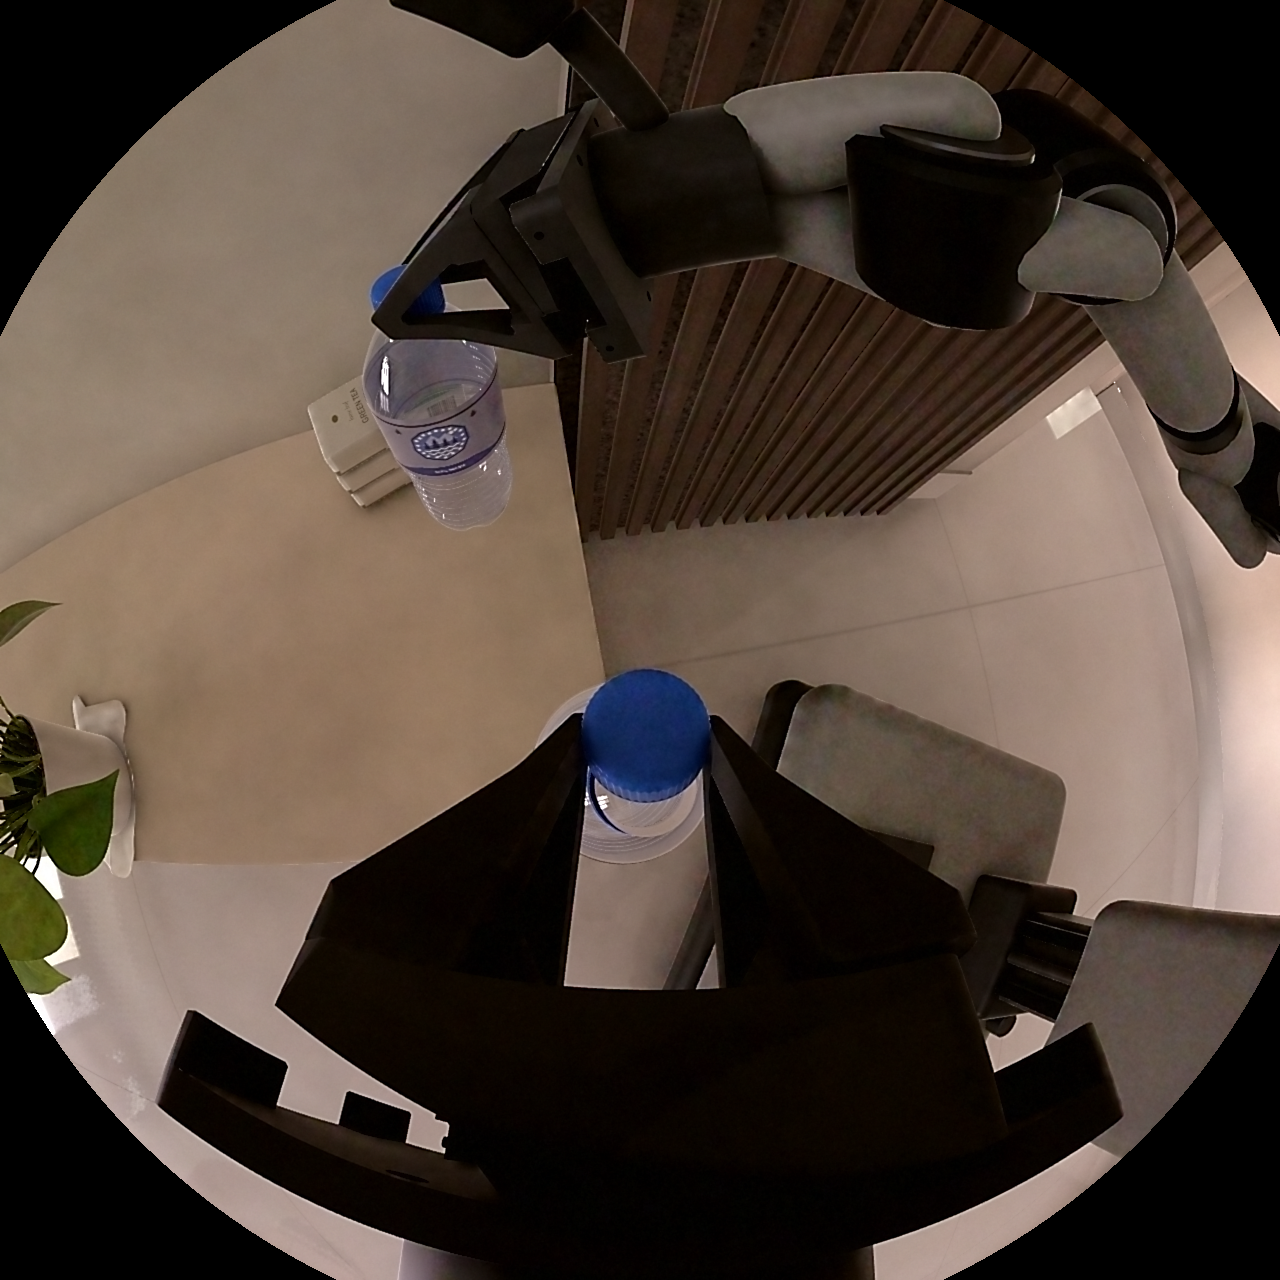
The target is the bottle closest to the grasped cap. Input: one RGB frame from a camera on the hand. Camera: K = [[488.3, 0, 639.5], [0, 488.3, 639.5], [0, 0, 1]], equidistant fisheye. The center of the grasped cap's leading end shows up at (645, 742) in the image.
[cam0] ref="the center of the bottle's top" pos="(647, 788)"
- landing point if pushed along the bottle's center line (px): (641, 742)
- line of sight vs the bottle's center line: 11°
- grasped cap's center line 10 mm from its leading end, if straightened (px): (652, 742)

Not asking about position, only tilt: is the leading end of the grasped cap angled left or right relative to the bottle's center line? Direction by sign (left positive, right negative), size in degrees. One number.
-8

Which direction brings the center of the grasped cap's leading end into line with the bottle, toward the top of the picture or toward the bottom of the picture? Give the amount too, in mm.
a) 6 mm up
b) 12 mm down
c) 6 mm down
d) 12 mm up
b

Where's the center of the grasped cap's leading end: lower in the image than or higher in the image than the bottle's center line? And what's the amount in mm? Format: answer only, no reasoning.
12 mm higher
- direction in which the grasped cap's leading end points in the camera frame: [0.01, 0.46, 0.89]

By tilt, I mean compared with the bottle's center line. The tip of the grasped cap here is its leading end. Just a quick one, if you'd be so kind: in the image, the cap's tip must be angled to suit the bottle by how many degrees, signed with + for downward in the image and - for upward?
-16°
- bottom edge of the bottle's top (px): (647, 837)
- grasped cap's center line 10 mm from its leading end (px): (645, 730)
